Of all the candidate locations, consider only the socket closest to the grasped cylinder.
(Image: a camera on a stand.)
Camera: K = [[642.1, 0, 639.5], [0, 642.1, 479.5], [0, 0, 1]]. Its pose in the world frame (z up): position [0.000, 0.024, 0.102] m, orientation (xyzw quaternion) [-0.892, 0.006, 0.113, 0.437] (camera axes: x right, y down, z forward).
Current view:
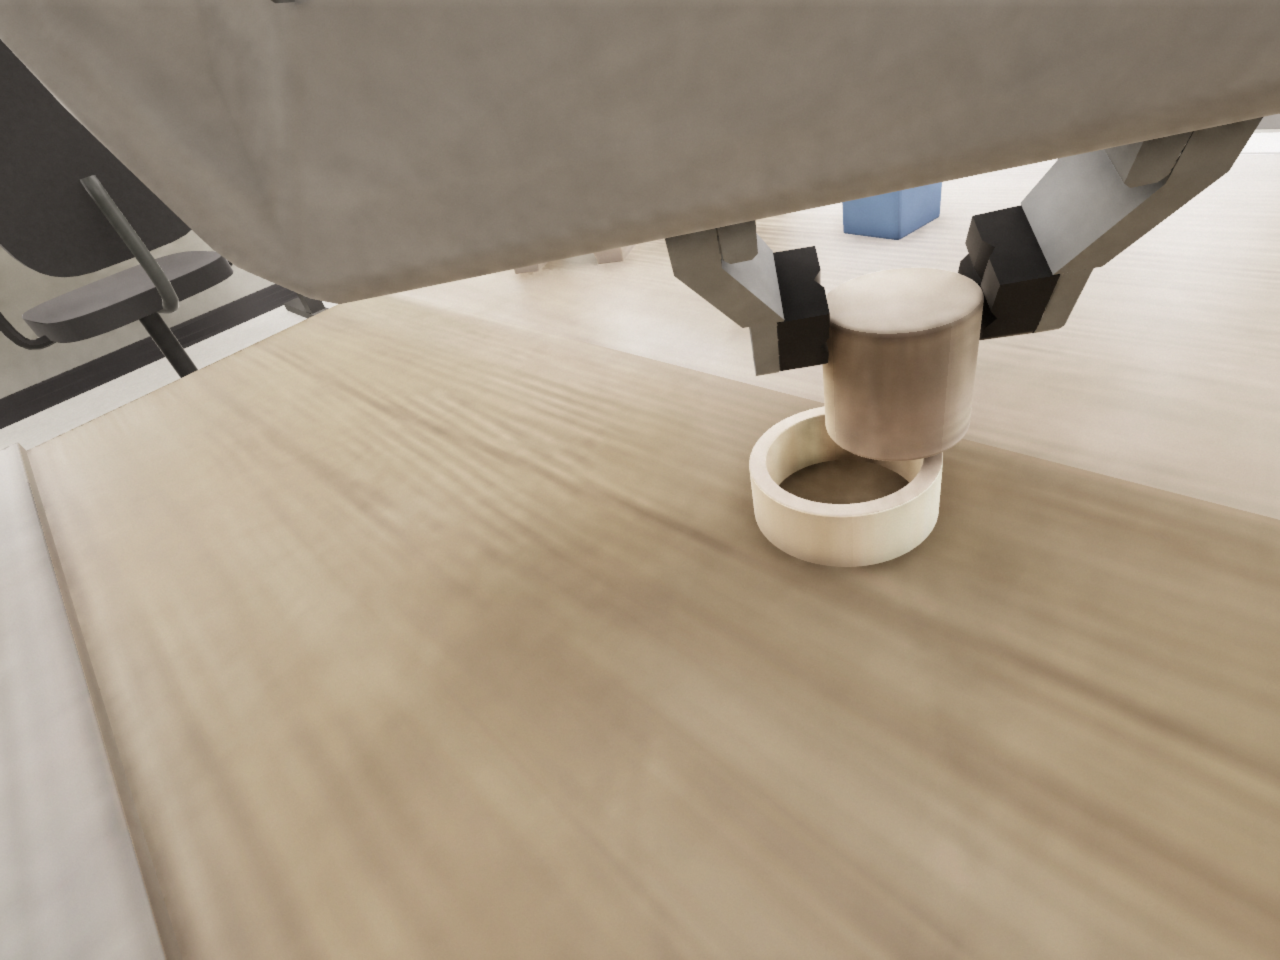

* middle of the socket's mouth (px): [841, 454]
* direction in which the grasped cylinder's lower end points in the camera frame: [0.21, 0.77, 0.60]
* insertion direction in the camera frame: [0.21, 0.78, 0.59]
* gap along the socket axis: 3 mm
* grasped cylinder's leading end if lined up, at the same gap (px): [840, 443]
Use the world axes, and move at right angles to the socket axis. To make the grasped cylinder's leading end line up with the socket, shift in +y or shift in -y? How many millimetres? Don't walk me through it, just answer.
-y, 6 mm
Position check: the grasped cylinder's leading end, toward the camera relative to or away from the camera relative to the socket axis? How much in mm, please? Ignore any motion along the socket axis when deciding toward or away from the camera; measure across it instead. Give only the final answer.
away, 8 mm
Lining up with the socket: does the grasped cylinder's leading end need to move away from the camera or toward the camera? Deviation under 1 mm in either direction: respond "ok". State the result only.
toward
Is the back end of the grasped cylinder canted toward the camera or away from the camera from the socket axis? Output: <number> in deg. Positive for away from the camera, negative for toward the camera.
-0.4
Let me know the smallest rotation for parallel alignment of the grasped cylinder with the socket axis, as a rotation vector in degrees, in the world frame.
[0, 0, 0]
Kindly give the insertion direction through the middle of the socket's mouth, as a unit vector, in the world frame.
[0.00, 0.00, -1.00]
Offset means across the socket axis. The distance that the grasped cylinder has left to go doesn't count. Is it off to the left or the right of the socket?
right
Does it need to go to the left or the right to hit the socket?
left
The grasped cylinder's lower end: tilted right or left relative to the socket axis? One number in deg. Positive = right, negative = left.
0.3
